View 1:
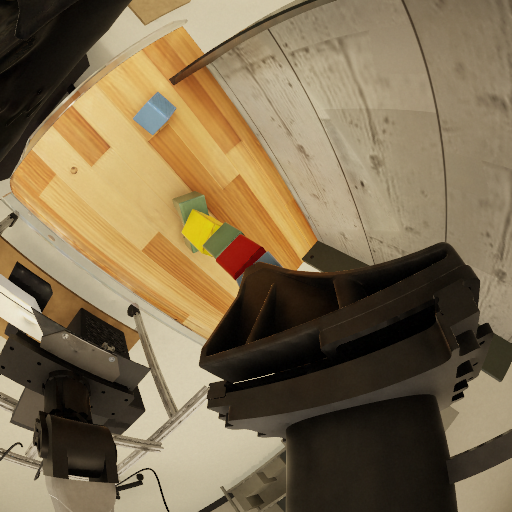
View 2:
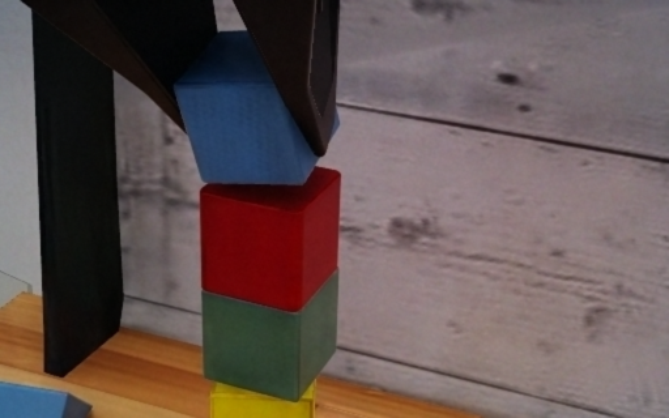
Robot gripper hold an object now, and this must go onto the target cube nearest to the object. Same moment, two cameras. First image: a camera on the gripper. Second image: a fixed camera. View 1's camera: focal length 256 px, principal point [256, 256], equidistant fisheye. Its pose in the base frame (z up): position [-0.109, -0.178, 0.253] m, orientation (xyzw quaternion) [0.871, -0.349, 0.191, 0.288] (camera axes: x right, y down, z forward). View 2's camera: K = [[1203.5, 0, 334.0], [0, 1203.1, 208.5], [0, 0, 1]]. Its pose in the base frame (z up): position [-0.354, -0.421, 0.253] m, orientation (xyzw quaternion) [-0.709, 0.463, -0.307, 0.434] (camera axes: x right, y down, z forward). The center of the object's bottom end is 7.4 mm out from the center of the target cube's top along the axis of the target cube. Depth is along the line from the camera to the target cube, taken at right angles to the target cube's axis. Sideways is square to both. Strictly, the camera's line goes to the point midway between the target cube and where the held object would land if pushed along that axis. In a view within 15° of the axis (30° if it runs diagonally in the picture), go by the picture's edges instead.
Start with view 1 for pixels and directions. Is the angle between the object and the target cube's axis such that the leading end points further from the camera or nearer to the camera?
further

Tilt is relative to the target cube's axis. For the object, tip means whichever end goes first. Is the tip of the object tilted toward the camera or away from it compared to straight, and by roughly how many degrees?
Away from the camera, 11°

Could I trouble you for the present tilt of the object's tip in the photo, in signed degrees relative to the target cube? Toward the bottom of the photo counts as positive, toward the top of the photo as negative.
-10°

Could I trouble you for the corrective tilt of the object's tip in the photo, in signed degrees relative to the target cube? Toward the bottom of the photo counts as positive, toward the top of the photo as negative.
+10°

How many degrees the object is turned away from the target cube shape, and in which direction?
3° counterclockwise

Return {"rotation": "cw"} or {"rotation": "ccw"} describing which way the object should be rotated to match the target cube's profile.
{"rotation": "cw"}
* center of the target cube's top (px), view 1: [257, 273]
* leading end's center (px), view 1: [264, 277]
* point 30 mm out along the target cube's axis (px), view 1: [284, 293]
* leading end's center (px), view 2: [272, 154]
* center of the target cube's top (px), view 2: [271, 180]
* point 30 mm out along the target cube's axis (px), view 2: [273, 71]
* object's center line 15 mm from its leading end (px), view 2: [259, 104]
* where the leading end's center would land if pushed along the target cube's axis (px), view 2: [272, 180]
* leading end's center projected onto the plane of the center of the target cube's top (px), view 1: [258, 273]
